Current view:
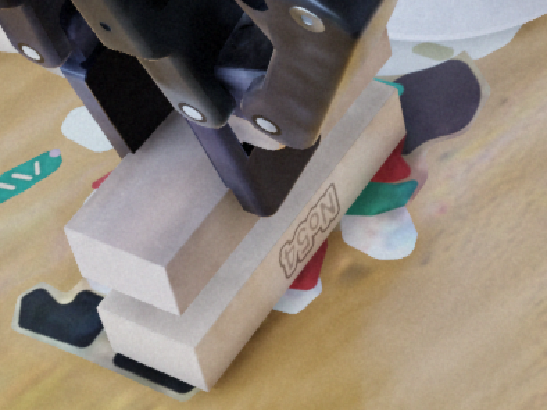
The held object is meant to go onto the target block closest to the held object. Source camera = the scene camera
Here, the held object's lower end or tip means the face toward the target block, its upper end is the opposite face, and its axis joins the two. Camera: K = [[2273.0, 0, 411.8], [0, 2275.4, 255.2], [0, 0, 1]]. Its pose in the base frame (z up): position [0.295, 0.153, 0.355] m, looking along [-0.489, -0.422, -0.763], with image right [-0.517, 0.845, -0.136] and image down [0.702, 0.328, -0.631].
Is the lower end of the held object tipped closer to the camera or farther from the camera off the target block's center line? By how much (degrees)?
closer, 1°
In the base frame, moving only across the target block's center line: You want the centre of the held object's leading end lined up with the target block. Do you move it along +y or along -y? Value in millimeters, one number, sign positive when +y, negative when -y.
-1.2
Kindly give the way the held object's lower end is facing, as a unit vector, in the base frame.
[0.02, 0.01, -1.00]
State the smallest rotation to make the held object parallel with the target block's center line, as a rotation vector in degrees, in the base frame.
[-1, 1, 0]
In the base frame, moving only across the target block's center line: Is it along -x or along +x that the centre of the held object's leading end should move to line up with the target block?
-x
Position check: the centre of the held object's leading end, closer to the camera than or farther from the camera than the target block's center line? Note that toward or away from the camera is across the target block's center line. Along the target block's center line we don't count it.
closer
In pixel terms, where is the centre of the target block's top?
(251, 194)
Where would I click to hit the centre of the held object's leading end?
(241, 162)
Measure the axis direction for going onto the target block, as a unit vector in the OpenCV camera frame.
[0.14, 0.63, 0.76]
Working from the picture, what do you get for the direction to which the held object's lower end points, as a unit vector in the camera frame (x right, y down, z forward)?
[0.14, 0.65, 0.75]
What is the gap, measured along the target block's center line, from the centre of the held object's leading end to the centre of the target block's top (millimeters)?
11.5 mm
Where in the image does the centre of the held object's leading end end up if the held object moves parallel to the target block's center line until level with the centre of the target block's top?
(252, 199)
